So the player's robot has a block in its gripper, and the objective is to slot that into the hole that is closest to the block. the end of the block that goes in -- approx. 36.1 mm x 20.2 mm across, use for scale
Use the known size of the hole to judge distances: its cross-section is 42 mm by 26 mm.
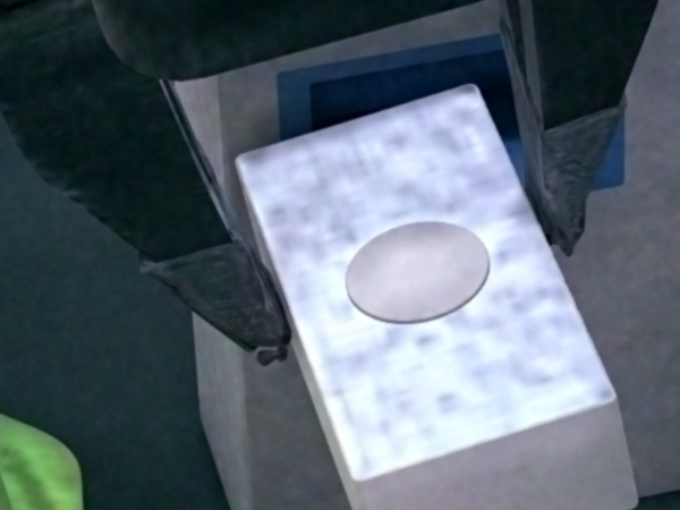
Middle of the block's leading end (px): (367, 171)
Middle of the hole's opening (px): (454, 130)
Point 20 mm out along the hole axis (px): (490, 213)
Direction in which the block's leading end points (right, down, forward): [-0.24, -0.60, 0.76]
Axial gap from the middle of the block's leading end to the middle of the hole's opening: 5 mm
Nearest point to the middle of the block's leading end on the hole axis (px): (464, 152)
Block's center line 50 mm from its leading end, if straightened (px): (457, 392)
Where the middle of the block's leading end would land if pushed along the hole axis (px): (358, 148)

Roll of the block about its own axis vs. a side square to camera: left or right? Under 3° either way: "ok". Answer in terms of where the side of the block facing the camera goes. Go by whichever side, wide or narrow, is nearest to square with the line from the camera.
Right

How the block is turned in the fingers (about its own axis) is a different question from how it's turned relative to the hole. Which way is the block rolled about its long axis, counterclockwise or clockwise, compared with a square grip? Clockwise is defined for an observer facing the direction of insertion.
Clockwise

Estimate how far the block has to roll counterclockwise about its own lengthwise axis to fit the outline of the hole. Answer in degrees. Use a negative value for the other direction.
-9

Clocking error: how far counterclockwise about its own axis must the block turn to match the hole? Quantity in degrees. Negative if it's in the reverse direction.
-9

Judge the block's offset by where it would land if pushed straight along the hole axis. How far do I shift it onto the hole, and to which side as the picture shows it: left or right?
14 mm to the right

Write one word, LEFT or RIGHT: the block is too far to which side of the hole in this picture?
LEFT

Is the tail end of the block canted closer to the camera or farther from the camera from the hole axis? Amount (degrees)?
0°
